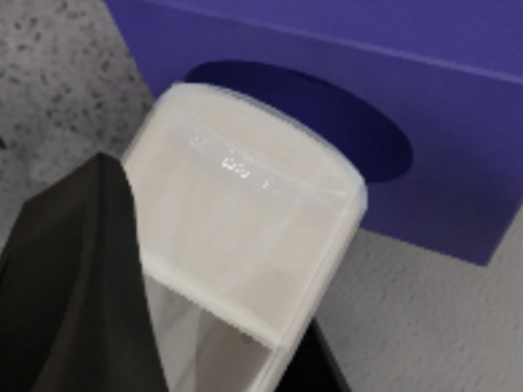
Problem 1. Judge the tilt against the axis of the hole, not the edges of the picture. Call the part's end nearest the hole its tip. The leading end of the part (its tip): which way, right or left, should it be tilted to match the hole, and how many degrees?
Left, 7.1°

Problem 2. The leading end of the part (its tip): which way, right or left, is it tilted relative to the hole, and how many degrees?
Right, 7.1°

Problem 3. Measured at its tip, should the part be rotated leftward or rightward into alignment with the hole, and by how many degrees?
Leftward, 7.1°

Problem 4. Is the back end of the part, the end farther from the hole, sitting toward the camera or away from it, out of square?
Away from it

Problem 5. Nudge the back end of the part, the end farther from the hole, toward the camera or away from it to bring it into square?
Toward the camera

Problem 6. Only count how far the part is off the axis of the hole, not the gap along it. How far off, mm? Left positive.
3 mm

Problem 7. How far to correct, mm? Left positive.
-3 mm

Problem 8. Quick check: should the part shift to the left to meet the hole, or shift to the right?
It should shift to the right.
